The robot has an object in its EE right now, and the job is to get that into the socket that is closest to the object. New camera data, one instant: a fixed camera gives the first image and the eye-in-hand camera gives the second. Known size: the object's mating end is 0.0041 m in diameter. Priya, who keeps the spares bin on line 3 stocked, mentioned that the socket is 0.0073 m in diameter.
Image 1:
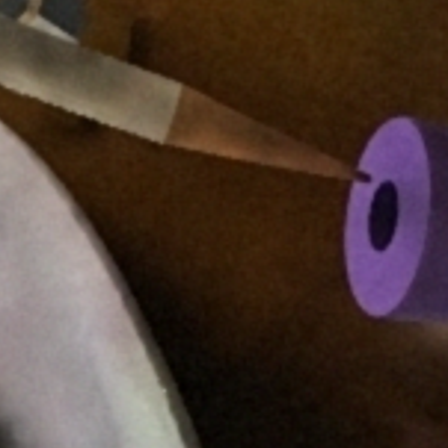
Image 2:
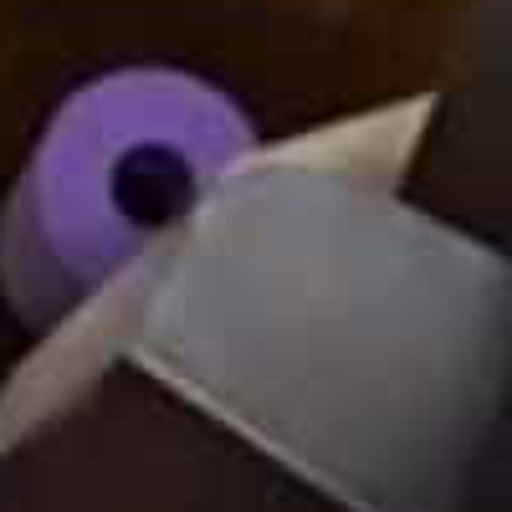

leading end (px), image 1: (370, 179)
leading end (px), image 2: (182, 210)
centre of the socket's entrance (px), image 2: (151, 184)
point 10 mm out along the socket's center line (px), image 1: (288, 201)
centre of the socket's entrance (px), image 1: (382, 216)
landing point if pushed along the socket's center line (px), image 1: (386, 182)
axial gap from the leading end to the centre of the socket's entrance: 1.8 mm
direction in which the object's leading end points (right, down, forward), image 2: [-0.30, 0.27, 0.92]
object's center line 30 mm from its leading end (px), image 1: (79, 79)
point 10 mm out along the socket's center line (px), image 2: (170, 163)
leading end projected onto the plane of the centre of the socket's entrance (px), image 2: (178, 213)
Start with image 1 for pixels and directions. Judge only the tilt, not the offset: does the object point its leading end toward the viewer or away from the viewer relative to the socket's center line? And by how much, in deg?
toward, 1.1°
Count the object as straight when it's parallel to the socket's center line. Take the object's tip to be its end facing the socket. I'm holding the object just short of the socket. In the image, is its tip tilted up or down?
Down
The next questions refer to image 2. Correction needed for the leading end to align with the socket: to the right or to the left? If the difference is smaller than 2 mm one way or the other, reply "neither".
left
